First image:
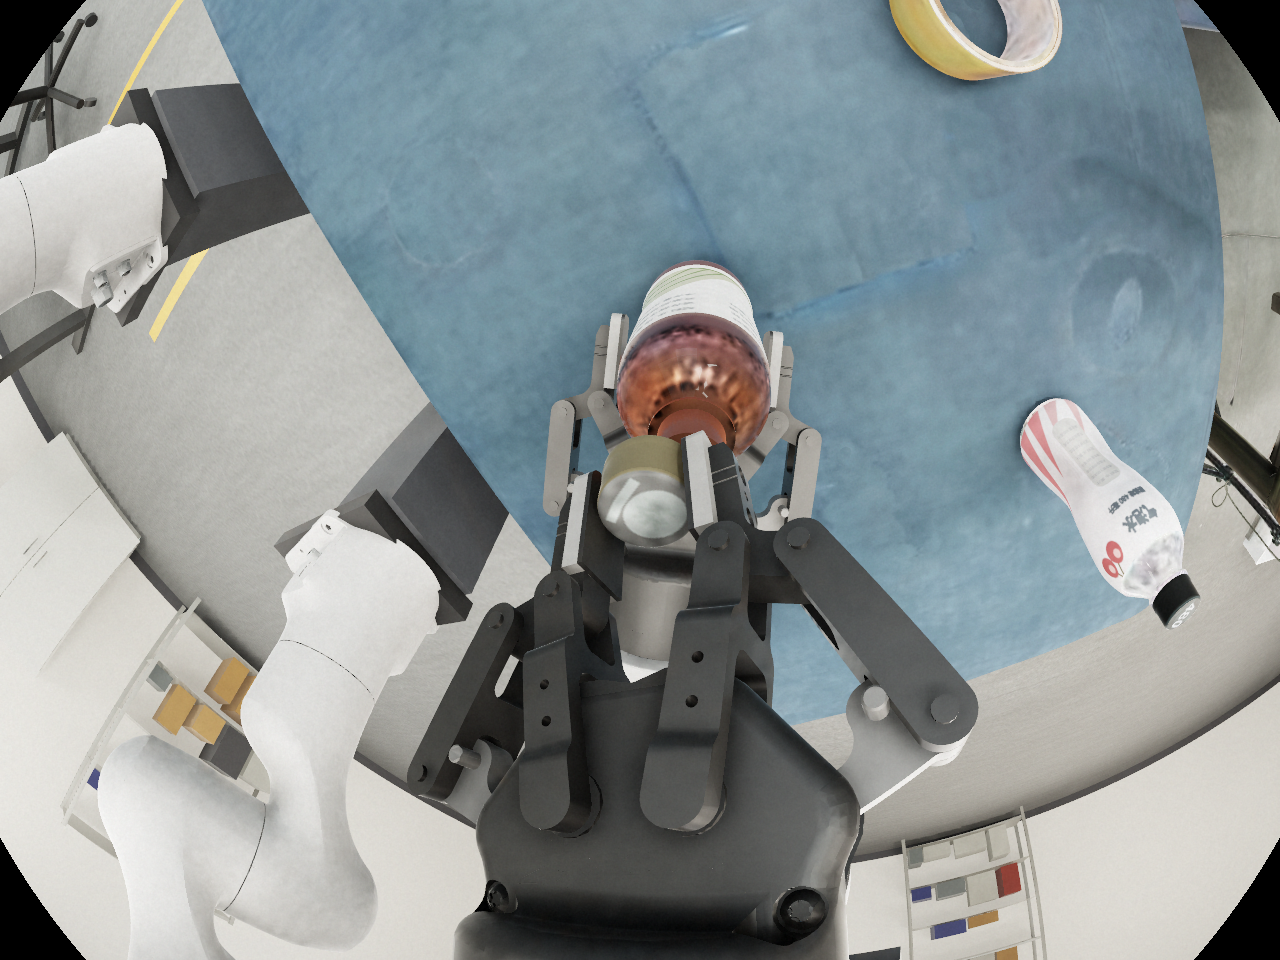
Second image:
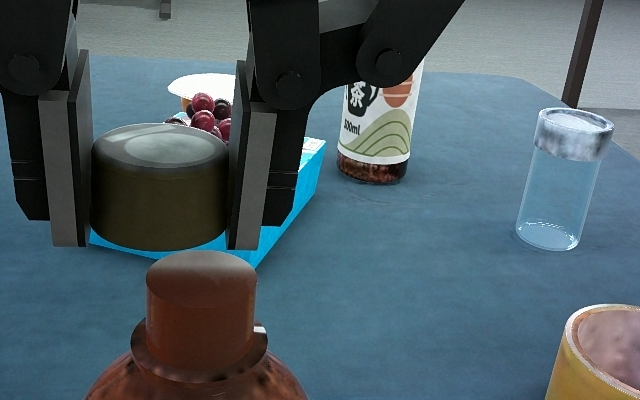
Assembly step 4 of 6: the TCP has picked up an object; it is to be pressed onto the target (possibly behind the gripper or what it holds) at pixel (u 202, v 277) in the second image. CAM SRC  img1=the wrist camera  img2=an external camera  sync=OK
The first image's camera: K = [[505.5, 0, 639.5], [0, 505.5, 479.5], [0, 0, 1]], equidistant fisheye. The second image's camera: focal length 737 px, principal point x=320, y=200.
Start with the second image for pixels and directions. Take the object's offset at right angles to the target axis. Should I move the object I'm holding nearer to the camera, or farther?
I should move it nearer.
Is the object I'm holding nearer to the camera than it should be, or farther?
It's farther than it should be.
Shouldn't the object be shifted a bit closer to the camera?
Yes
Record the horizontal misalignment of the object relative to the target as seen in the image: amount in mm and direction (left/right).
10 mm left
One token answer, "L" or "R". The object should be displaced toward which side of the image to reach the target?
R
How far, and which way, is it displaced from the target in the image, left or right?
10 mm left
